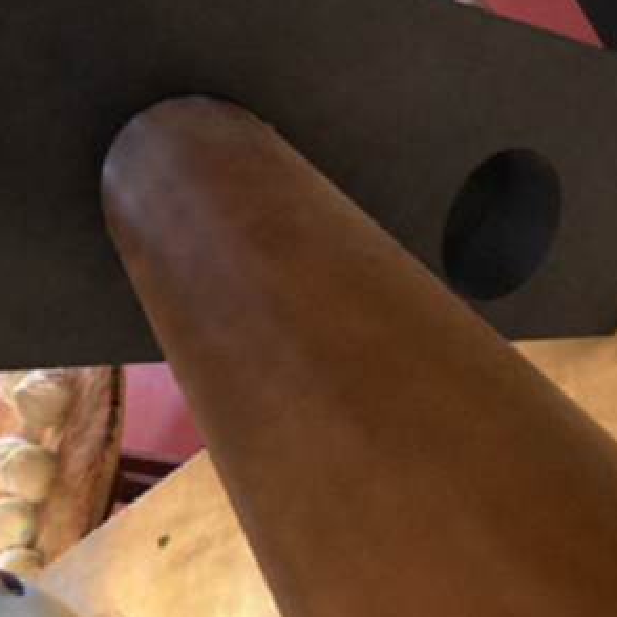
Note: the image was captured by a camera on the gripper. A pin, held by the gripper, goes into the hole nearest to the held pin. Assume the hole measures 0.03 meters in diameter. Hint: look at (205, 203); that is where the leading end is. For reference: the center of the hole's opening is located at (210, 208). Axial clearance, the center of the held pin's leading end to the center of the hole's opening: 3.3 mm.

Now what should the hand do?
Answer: Tilt the pin's rear end 3.1° to the right and 2.5° toward the top of the picture, pivoting on its leading end. Shift the pin 1.3 mm to the right and 2.1 mm toward the bottom of the picture. Then guide it straight in.
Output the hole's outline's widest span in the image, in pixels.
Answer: 216 px
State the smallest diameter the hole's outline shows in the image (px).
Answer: 199 px
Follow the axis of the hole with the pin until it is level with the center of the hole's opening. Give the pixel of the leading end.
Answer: (198, 195)
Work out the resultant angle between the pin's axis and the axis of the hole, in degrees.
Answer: 4.0°
